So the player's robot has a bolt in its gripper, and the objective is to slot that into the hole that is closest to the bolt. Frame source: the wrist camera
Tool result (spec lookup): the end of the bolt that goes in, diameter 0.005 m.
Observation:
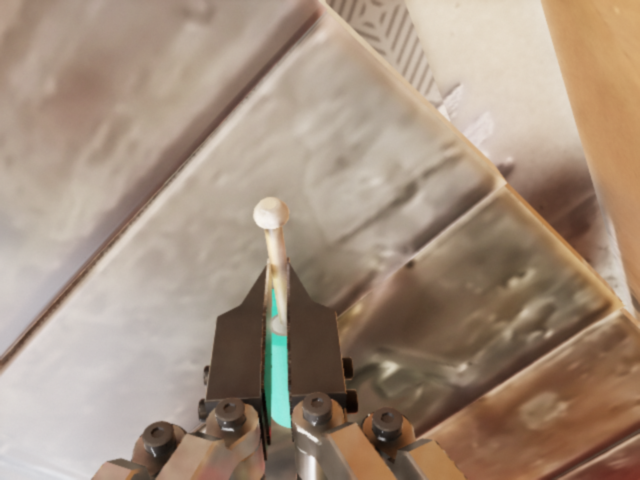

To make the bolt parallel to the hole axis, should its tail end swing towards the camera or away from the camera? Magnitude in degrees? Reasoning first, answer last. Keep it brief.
Leading end at [286, 320]
50 mm back along its center line: [271, 215]
If it were straight, that would be at [268, 187]
The difference has a component of 23.0 px towards the camera
At about 1.77 px/mm, that's 23.0 / 1.77 = 13.0 mm
Its tail end leans asin(13.0 / 50) = 15° that way, so its leading end points away from the camera
So: away, 15°

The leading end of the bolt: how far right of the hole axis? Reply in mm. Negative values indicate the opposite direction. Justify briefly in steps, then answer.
Leading end at [286, 320], hole at [286, 323]
Gap along the axis ≈ 1.3 mm
Pushed straight in, it lands at [287, 323]
Its miss has a component of 0.8 px right
Scale that way ≈ 3.02 px/mm
Offset = 0.8 / 3.02 = 0.3 mm
So: 0.3
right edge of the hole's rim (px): [301, 321]
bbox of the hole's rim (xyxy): [271, 313, 301, 333]
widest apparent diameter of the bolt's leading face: 15 px
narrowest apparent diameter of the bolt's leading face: 12 px
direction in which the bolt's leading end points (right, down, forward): [0.04, 0.66, 0.75]
